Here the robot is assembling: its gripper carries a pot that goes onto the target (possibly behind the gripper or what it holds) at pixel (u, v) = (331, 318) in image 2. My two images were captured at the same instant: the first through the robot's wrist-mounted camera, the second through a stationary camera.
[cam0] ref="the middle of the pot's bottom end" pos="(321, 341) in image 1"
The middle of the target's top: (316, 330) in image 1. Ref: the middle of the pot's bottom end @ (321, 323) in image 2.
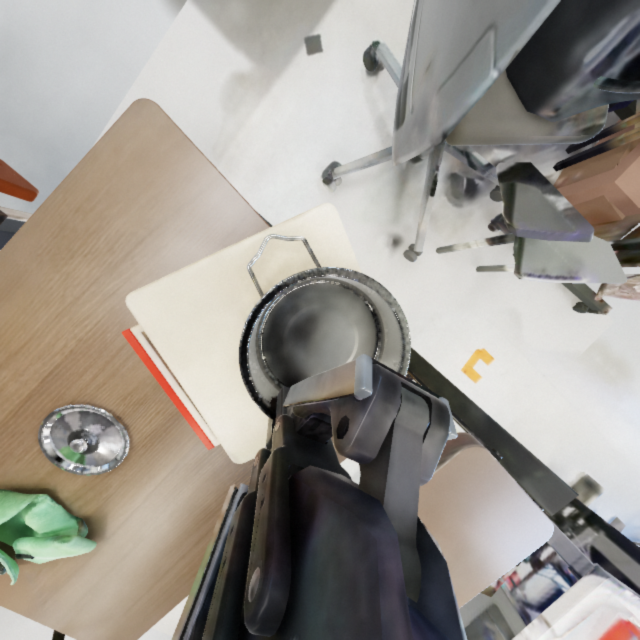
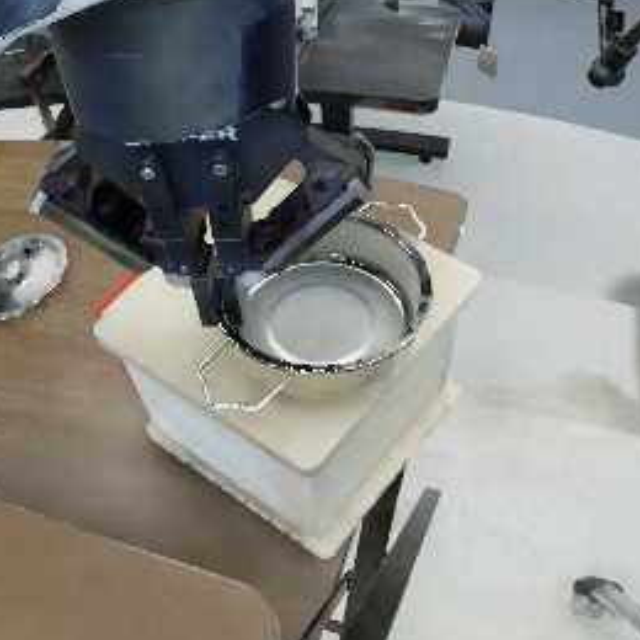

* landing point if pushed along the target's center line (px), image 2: (321, 327)
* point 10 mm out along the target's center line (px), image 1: (318, 334)
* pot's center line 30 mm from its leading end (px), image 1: (329, 356)

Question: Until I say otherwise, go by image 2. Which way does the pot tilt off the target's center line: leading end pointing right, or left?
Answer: left
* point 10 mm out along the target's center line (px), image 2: (330, 305)
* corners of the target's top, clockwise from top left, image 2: (160, 378), (348, 204), (488, 273), (310, 477)
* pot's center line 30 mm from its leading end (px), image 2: (320, 283)
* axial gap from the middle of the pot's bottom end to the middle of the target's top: 3 mm
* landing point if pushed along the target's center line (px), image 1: (321, 340)

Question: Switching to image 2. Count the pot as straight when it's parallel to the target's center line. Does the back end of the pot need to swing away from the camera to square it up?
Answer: Yes

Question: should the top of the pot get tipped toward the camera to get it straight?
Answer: no

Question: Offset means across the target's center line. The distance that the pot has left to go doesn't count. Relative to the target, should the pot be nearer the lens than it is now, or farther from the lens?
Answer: Farther

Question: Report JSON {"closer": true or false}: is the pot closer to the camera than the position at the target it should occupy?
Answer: {"closer": true}

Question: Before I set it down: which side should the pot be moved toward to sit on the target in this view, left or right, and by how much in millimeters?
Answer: Right, 5 millimeters

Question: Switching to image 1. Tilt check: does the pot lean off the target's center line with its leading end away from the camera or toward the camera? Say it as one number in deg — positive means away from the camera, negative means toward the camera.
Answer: 0.2

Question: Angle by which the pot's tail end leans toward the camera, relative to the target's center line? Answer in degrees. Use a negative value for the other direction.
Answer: 0.2

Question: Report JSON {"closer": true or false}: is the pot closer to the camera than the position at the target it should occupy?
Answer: {"closer": false}

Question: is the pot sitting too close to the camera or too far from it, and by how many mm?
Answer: too far from the camera, 8 mm
